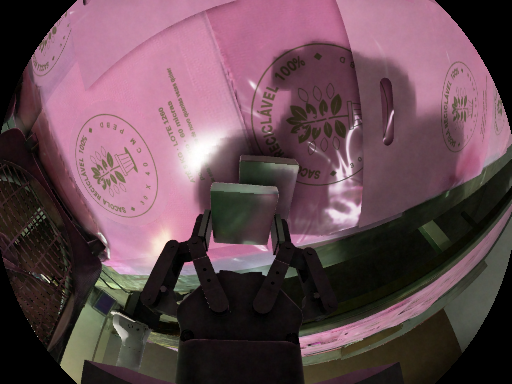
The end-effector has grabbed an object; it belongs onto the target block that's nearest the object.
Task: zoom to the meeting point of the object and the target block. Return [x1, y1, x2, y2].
[160, 130, 370, 340]
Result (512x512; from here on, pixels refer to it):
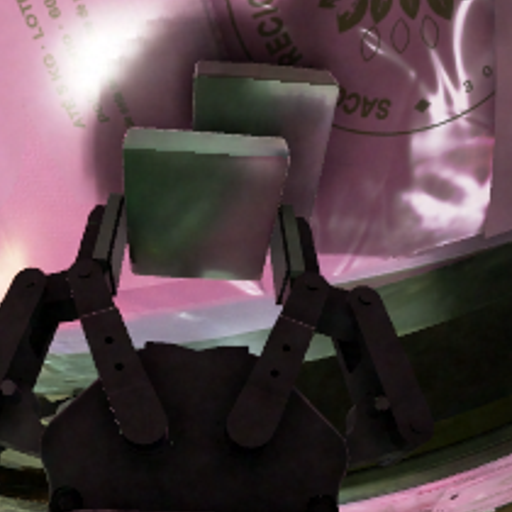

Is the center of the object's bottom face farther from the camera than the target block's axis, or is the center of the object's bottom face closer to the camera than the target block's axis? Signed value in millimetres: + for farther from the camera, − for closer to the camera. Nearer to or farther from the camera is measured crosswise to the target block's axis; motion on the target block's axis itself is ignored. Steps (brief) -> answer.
Leading end at (201, 202), target block at (257, 169)
Gap along the axis ≈ 5.7 mm
Pushed straight on, it lands at (201, 194)
Its miss has a component of 23.1 px farther from the camera
Scale that way ≈ 1.93 px/mm
Offset = 23.1 / 1.93 = 12.0 mm
Final answer: 12.0
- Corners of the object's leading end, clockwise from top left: (126, 125), (286, 135), (259, 260), (134, 253)
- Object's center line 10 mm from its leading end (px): (200, 218)
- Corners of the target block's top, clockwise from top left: (194, 74), (341, 86), (305, 242), (187, 237)
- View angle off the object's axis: 42°
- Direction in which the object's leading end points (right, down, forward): [-0.03, -0.58, 0.81]
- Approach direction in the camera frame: [-0.02, -0.52, 0.85]
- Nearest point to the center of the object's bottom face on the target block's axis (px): (258, 177)
